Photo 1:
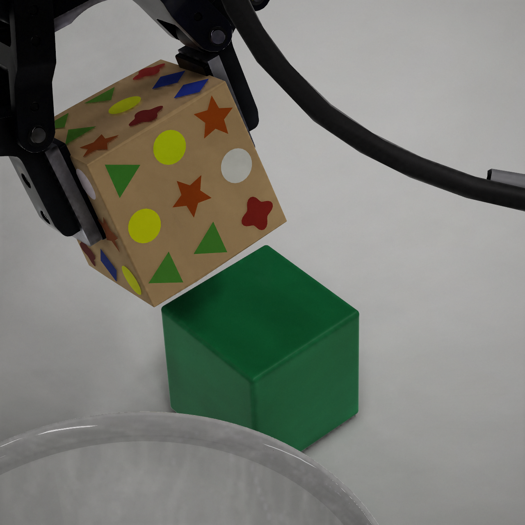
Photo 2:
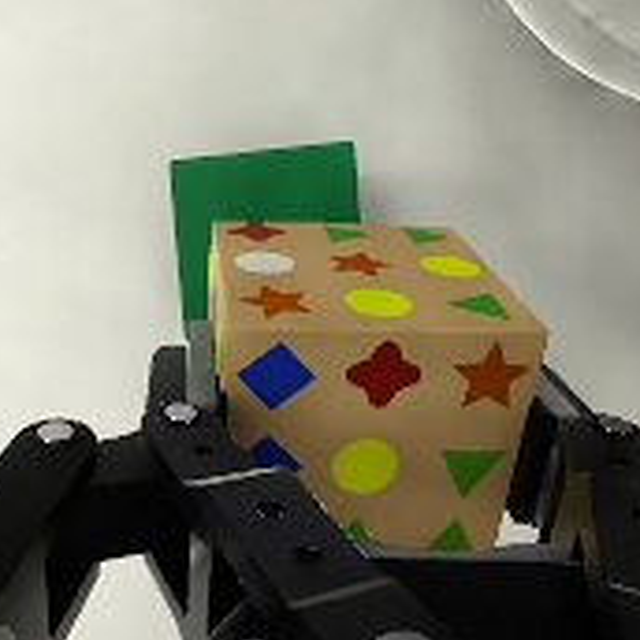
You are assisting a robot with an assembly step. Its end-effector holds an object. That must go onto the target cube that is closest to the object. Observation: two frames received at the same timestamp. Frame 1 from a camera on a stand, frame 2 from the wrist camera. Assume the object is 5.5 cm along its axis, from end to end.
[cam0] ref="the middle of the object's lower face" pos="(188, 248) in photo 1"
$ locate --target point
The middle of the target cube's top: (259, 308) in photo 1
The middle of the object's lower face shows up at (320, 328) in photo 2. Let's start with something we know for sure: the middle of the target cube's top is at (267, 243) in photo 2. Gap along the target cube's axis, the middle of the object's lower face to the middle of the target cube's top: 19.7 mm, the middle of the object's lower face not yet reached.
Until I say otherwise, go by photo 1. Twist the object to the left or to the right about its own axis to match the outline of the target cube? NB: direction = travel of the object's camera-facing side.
right
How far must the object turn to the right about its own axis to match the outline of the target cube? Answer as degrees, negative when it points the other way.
+9
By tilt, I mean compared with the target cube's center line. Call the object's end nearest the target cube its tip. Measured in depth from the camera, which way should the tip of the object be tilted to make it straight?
Away from the camera
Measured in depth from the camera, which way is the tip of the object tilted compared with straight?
Toward the camera
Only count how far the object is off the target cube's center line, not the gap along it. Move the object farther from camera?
No
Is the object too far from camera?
Yes
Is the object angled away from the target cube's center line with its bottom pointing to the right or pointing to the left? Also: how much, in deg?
18° right
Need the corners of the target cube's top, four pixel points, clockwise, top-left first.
(158, 306), (266, 241), (361, 310), (252, 381)
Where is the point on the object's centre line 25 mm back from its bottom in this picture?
(159, 185)
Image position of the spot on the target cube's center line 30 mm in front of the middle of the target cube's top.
(256, 242)
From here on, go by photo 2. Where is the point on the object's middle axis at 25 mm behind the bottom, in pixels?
(338, 381)
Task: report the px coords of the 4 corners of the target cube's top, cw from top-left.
(166, 159), (355, 138), (369, 328), (183, 344)
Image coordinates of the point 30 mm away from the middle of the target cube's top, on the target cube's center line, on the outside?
(262, 236)
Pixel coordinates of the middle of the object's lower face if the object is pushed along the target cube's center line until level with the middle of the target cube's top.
(319, 324)
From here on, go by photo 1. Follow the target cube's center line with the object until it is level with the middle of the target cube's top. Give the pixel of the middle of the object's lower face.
(191, 291)
